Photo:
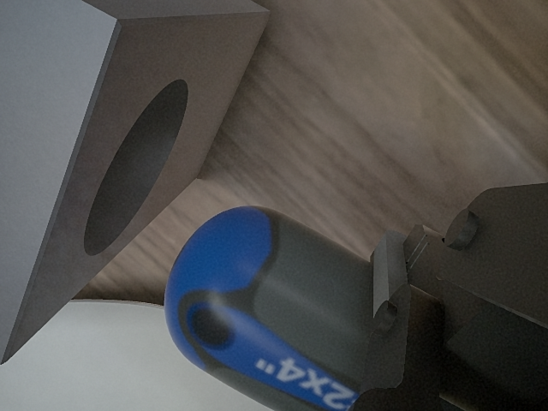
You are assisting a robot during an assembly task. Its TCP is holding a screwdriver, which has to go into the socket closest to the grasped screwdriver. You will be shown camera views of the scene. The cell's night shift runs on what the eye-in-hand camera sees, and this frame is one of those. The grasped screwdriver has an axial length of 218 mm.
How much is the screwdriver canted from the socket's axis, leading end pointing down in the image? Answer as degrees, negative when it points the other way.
-1
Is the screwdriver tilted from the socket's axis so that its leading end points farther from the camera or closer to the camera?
farther
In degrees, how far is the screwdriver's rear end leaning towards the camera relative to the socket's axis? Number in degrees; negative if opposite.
5
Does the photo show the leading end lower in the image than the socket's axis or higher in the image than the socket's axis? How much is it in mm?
lower, 12.3 mm
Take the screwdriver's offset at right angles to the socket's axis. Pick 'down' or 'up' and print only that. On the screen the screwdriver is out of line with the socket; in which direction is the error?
down
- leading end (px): (180, 254)
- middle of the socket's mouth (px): (140, 169)
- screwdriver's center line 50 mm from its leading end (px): (384, 369)
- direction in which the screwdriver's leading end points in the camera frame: [-0.87, -0.48, 0.08]
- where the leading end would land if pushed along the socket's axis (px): (112, 217)
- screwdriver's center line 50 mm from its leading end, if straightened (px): (382, 361)
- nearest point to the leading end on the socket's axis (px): (207, 205)
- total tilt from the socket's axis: 5°
